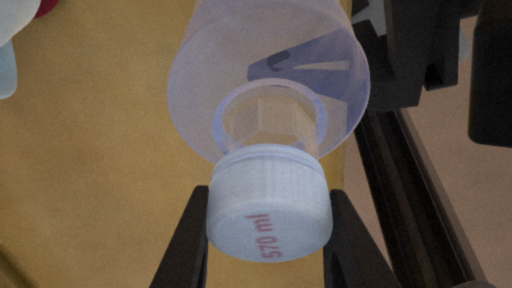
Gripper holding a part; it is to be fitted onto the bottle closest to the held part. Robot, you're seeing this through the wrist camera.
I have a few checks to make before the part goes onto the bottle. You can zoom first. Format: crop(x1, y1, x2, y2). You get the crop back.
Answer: crop(190, 70, 380, 260)
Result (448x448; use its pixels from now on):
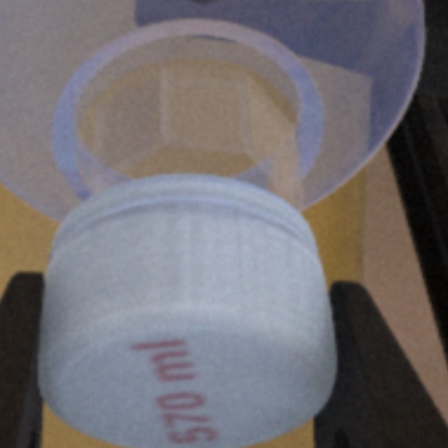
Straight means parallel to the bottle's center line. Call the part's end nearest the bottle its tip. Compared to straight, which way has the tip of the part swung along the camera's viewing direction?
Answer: Toward the camera
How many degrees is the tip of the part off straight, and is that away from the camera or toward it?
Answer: 8°, toward the camera
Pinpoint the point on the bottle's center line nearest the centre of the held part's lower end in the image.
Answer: (192, 244)
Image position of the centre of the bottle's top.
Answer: (192, 223)
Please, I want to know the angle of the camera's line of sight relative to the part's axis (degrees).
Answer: 54
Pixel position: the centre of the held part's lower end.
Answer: (183, 256)
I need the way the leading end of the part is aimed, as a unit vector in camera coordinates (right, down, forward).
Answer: [0.00, -0.76, 0.65]
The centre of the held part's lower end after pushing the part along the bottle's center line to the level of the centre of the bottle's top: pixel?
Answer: (182, 235)
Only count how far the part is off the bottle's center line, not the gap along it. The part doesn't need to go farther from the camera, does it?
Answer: No, it doesn't.
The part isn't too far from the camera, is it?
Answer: Yes, it is.
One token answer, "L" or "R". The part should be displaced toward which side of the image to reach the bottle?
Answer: R
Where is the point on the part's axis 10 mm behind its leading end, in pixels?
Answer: (184, 328)
